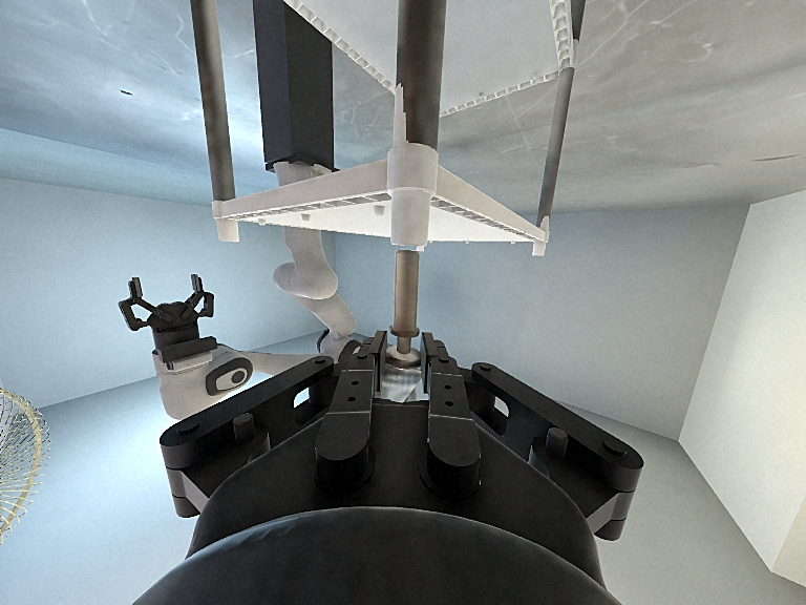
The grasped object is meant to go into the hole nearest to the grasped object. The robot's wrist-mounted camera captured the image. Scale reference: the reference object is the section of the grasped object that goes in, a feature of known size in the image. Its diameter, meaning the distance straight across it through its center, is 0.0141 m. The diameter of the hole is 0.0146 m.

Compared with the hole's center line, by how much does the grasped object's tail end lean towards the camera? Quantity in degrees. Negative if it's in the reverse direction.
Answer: -6
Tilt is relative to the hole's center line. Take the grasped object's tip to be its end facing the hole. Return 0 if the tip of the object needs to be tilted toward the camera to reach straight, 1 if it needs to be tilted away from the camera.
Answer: 1
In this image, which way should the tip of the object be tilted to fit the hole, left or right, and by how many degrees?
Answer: Left, 2 degrees
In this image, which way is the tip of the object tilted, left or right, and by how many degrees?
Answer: Right, 2 degrees
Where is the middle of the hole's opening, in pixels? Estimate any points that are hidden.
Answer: (408, 245)
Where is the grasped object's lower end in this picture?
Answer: (407, 249)
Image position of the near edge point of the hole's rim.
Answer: (408, 244)
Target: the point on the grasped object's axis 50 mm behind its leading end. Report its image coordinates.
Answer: (401, 331)
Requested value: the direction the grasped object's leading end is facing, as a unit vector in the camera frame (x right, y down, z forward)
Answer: [0.07, -0.95, -0.31]
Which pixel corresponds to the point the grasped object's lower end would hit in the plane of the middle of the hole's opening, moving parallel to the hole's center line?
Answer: (407, 245)
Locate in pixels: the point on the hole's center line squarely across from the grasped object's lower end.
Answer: (408, 249)
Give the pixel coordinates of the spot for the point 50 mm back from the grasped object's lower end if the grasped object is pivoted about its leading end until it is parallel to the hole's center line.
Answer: (403, 334)
